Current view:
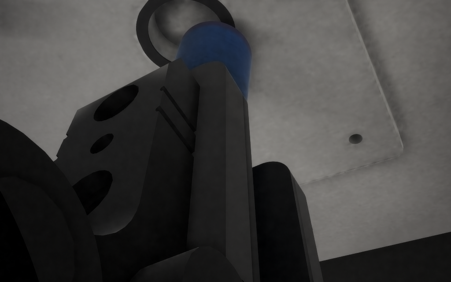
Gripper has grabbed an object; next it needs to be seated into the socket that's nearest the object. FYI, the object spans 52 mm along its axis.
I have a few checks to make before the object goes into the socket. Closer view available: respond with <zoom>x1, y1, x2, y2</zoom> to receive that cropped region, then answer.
<zoom>120, 0, 350, 230</zoom>
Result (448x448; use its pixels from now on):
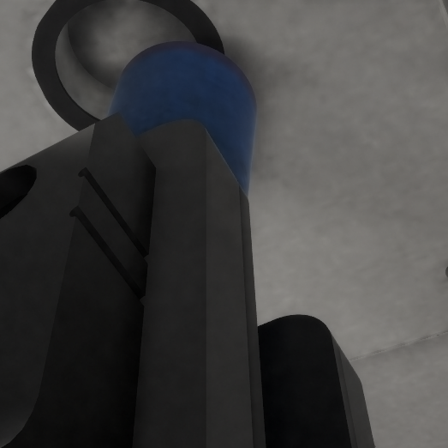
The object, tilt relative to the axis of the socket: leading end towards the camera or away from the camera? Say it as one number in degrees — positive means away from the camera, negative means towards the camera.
-1
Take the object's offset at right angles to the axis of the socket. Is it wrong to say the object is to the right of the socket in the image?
No
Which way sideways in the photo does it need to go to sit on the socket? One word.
left
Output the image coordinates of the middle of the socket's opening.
(128, 66)
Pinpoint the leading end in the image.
(186, 105)
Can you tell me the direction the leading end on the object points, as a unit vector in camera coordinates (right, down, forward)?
[0.10, -0.66, 0.74]
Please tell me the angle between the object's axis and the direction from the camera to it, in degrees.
32°
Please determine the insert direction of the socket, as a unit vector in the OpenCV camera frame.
[0.08, -0.66, 0.75]
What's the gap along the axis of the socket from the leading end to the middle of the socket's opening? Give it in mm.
5 mm
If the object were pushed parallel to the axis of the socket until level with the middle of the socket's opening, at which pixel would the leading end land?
(191, 83)
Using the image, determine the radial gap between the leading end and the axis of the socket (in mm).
7 mm
